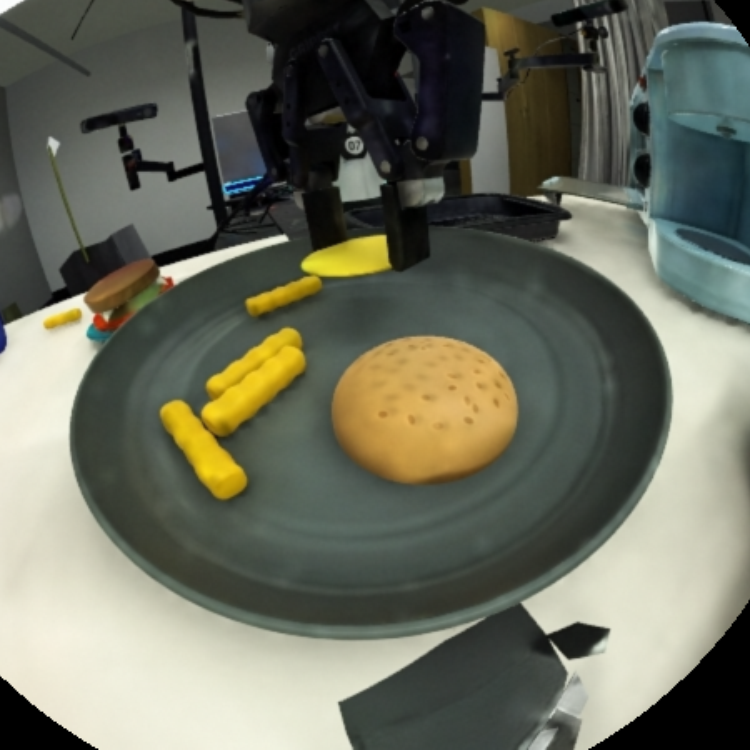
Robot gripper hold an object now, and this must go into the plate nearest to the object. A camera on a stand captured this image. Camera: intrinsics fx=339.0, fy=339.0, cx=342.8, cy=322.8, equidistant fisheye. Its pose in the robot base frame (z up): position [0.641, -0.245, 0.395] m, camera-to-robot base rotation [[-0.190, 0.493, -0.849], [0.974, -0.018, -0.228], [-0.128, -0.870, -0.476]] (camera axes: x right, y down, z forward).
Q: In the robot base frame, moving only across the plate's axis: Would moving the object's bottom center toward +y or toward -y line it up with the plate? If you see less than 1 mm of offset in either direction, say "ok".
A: -y
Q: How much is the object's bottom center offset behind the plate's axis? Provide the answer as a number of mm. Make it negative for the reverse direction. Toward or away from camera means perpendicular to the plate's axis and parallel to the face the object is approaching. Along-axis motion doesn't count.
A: 29.7
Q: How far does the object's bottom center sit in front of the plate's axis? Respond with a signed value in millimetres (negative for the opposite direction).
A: -29.7
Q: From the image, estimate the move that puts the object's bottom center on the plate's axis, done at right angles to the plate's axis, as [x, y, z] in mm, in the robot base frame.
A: [30.5, -2.0, 0.0]
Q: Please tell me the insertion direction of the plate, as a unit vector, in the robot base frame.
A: [0.00, 0.00, -1.00]
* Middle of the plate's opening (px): [356, 294]
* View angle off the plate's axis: 66°
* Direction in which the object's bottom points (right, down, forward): [0.12, 0.88, 0.45]
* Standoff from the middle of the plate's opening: 7.9 mm
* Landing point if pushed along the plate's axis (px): [369, 269]
